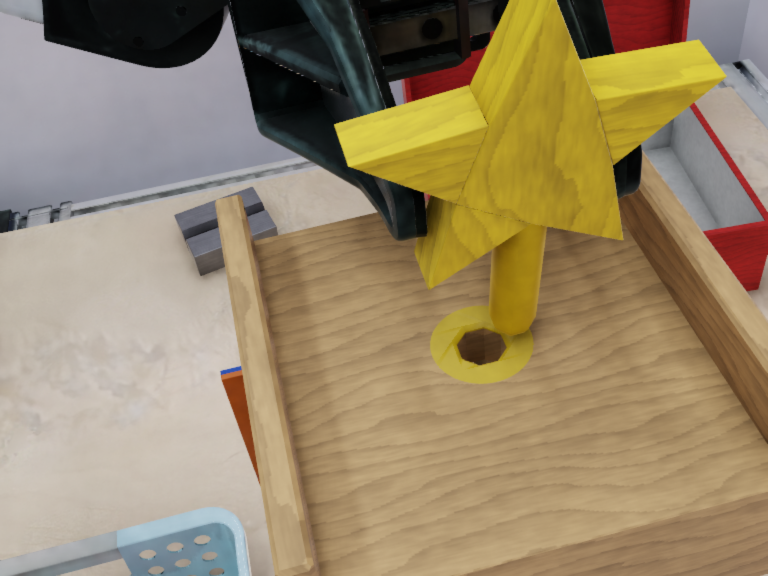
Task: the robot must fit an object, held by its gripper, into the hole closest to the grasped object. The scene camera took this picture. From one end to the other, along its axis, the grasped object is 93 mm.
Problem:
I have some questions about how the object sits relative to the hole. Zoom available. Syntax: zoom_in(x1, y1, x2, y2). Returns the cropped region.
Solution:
zoom_in(400, 190, 600, 390)
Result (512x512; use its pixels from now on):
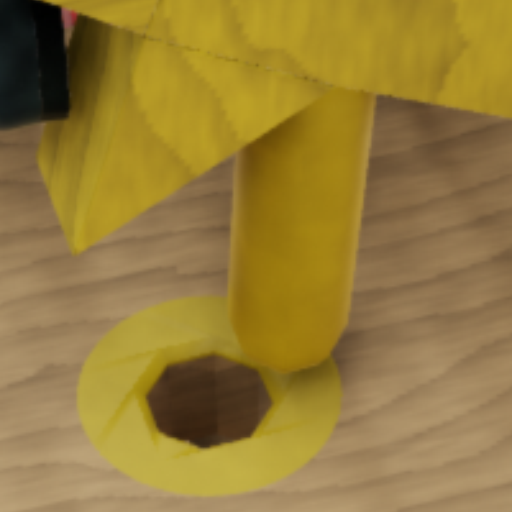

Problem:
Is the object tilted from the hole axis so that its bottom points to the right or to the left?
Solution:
left

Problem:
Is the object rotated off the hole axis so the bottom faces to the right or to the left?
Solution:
left

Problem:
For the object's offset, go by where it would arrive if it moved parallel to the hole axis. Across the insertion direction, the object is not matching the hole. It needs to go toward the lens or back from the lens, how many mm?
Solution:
Toward the lens, 3.6 mm.

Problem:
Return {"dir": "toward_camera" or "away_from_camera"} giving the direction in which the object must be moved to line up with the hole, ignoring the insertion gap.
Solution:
{"dir": "toward_camera"}

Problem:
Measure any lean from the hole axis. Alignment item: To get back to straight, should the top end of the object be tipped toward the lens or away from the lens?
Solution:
The top end should be tipped 8° away from the lens.

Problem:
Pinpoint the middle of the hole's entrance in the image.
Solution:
(208, 392)

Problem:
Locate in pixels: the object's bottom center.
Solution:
(285, 336)

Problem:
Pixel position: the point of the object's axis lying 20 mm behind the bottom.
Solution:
(297, 202)

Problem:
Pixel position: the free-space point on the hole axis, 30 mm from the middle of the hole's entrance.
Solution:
(198, 153)

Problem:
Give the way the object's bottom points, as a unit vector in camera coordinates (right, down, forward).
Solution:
[0.06, 0.59, 0.80]

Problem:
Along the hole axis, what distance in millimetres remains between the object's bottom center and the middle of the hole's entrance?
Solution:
3.4 mm

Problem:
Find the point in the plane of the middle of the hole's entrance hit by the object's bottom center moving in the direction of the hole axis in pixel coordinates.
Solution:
(285, 361)
